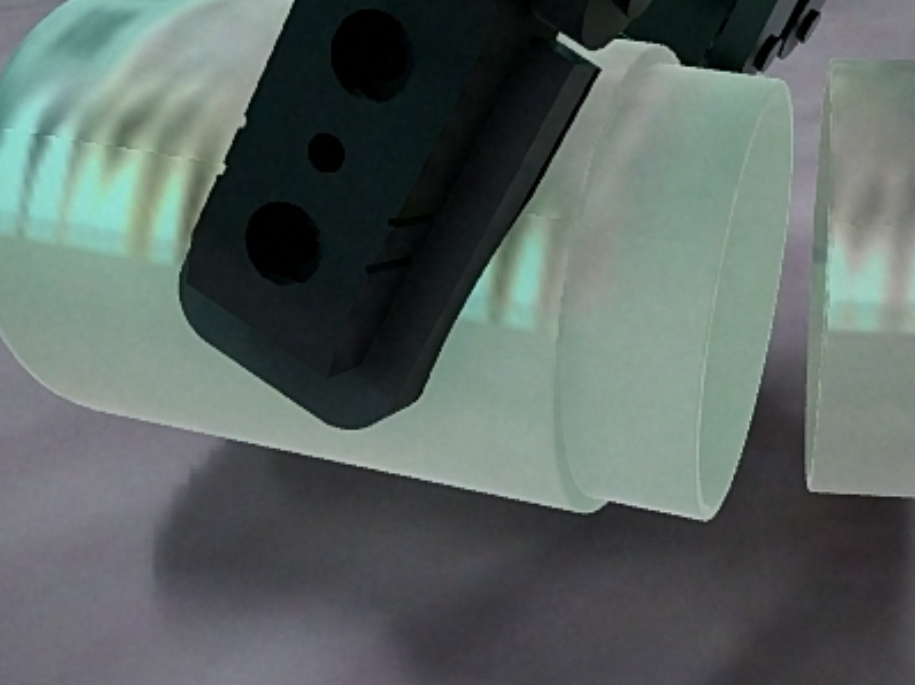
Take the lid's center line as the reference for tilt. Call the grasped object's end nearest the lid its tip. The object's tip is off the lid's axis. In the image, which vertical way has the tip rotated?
Down
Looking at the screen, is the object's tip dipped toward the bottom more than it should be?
Yes
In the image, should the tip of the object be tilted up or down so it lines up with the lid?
up
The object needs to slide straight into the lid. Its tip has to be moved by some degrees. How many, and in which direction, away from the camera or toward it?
6.5 degrees, away from the camera.
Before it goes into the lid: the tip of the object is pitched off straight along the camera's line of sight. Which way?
Toward the lens
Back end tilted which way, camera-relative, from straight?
Away from the camera.
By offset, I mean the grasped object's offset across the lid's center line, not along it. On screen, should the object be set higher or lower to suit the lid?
higher
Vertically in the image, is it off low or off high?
Low
